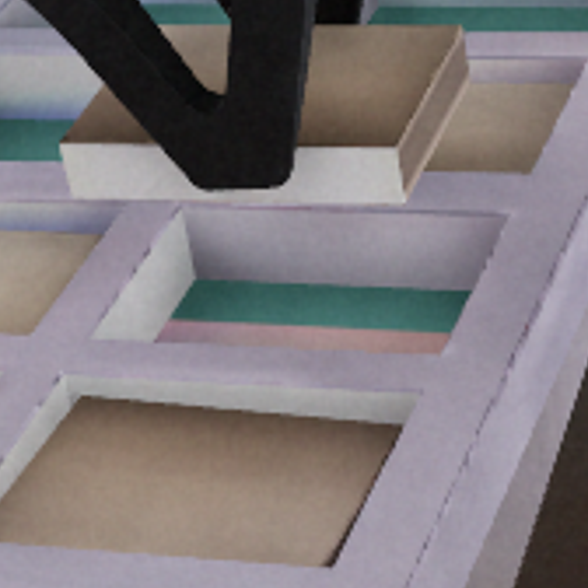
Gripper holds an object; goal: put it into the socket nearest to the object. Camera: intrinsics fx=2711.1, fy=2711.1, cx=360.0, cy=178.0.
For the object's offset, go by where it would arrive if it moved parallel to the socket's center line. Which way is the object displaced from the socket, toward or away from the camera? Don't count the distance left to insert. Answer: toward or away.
away
